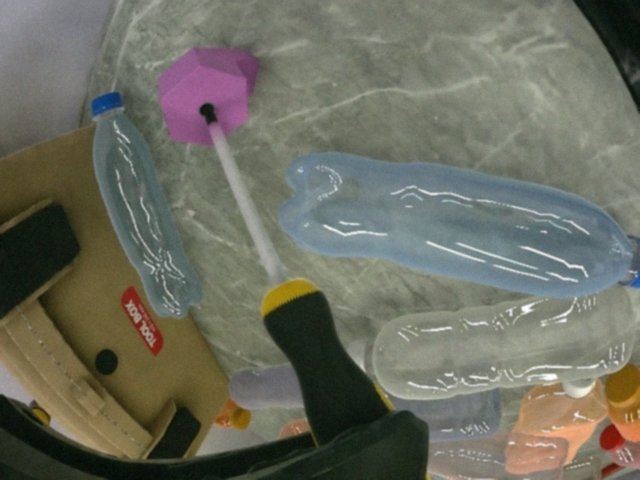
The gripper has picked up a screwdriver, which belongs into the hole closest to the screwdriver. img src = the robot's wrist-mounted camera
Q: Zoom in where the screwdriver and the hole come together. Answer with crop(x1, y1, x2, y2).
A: crop(160, 50, 260, 150)
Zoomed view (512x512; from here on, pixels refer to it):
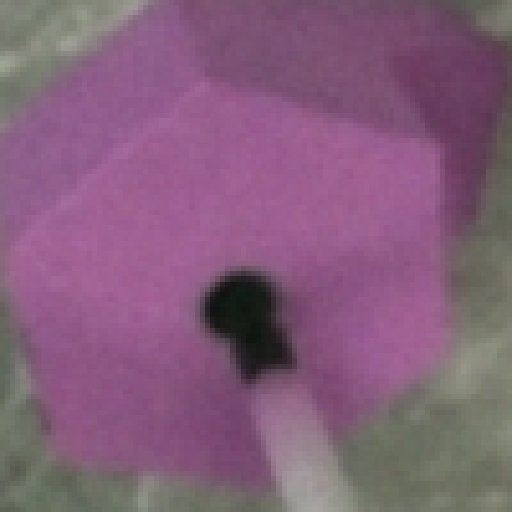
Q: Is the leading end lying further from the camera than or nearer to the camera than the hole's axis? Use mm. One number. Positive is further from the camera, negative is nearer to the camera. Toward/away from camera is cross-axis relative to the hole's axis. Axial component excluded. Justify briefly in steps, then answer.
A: Leading end at (249, 320), hole at (239, 306)
Gap along the axis ≈ 0.1 mm
Pushed straight in, it lands at (249, 319)
Its miss has a component of 16.1 px further from the camera
Scale that way ≈ 8.25 px/mm
Offset = 16.1 / 8.25 = 2.0 mm
Final answer: 2.0
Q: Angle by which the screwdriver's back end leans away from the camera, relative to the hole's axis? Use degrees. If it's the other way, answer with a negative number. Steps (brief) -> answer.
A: Leading end at (249, 320)
20 mm back along its center line: (296, 442)
If it were straight, that would be at (289, 428)
The difference has a component of 16.0 px further from the camera
At about 8.62 px/mm, that's 16.0 / 8.62 = 1.9 mm
Its back end leans asin(1.9 / 20) = 5° that way, so its leading end points nearer to the camera
Final answer: 5
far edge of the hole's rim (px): (250, 334)
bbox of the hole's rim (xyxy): [204, 274, 275, 337]
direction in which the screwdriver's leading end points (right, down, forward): [-0.45, -0.82, 0.35]
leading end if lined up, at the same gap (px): (240, 306)
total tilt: 5°
